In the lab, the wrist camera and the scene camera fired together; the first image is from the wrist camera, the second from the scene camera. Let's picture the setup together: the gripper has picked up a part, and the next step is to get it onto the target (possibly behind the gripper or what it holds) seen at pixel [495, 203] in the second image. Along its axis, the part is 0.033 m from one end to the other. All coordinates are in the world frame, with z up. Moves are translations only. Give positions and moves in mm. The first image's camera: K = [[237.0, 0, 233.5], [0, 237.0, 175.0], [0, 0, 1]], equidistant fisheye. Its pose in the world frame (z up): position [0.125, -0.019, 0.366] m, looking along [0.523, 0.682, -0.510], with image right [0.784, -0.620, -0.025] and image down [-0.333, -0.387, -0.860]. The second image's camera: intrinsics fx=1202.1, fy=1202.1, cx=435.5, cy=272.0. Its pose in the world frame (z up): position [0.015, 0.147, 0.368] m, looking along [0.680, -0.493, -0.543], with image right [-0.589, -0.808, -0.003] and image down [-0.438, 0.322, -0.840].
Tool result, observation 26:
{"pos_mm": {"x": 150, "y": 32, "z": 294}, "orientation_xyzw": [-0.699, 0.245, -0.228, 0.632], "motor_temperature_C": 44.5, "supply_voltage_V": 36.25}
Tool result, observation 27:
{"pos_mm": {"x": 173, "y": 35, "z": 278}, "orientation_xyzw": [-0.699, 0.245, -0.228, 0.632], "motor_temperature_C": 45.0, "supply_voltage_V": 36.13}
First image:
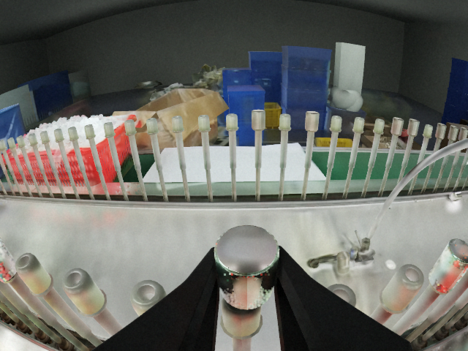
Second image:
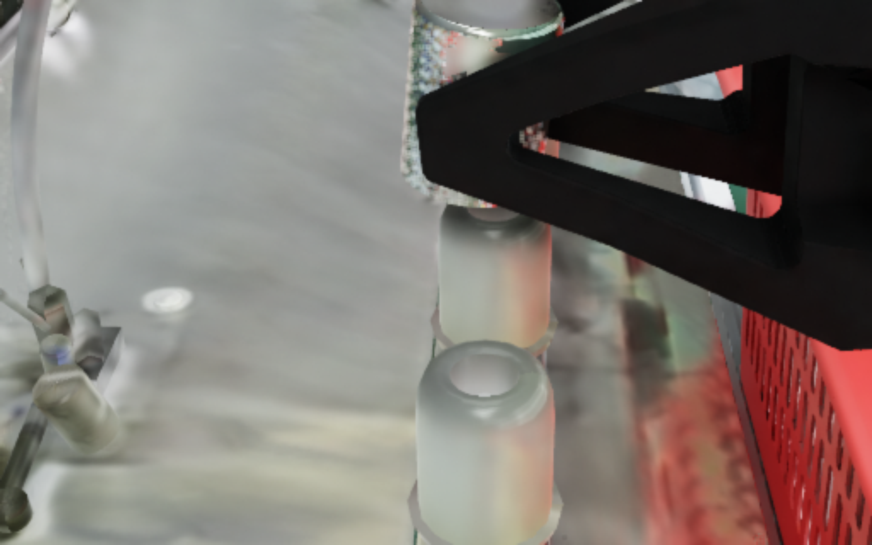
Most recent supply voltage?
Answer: 36.13 V
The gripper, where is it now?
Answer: {"x": 173, "y": 35, "z": 278}
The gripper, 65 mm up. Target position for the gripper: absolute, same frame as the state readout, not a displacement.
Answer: {"x": 173, "y": 35, "z": 343}
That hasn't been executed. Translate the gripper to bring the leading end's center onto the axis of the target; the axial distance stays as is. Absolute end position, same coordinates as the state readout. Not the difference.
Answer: {"x": 168, "y": 33, "z": 278}
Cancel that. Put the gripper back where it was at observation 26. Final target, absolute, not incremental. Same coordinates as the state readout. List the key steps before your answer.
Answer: Now at {"x": 173, "y": 35, "z": 278}
Move by {"x": -23, "y": -3, "z": 16}
x: 173 - 23 = 150
y: 35 - 3 = 32
z: 278 + 16 = 294
Answer: {"x": 150, "y": 32, "z": 294}
